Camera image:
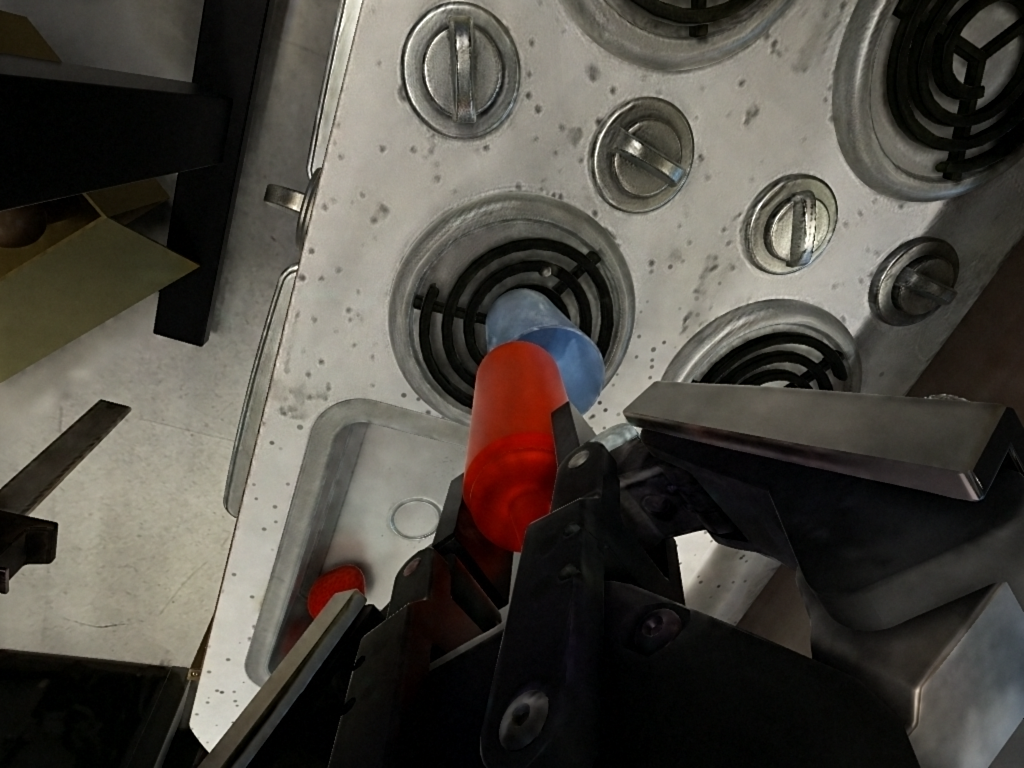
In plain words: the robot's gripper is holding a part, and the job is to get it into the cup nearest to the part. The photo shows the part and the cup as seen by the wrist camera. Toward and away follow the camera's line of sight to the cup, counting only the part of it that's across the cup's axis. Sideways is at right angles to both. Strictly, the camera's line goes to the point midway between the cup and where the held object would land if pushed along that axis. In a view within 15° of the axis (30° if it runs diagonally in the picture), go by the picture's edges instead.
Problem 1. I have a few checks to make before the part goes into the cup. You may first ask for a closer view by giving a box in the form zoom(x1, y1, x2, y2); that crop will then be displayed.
zoom(310, 220, 670, 580)
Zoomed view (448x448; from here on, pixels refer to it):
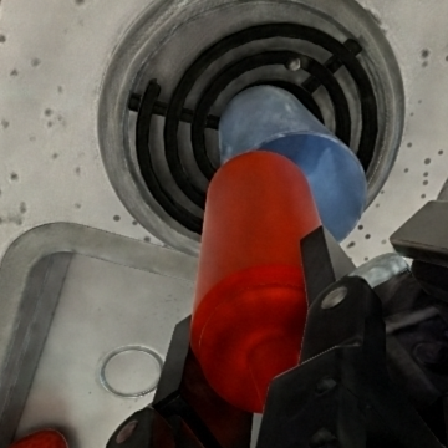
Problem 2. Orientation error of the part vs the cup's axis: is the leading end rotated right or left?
Right
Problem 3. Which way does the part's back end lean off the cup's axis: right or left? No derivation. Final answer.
Left
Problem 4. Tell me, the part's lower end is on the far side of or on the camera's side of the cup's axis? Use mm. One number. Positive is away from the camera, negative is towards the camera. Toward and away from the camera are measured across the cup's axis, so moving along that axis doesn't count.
-8.4
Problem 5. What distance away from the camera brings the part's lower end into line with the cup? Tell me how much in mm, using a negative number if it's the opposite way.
8.4
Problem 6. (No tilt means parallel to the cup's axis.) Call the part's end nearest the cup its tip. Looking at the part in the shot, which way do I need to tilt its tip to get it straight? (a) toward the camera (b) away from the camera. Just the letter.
a
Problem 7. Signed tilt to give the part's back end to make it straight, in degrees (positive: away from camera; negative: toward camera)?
+7°
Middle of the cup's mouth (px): (296, 199)
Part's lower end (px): (258, 199)
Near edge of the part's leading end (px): (239, 153)
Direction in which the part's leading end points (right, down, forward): [-0.02, -0.36, 0.93]
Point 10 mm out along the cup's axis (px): (303, 213)
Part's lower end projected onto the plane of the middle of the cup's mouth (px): (256, 192)
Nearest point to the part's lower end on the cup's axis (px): (300, 206)
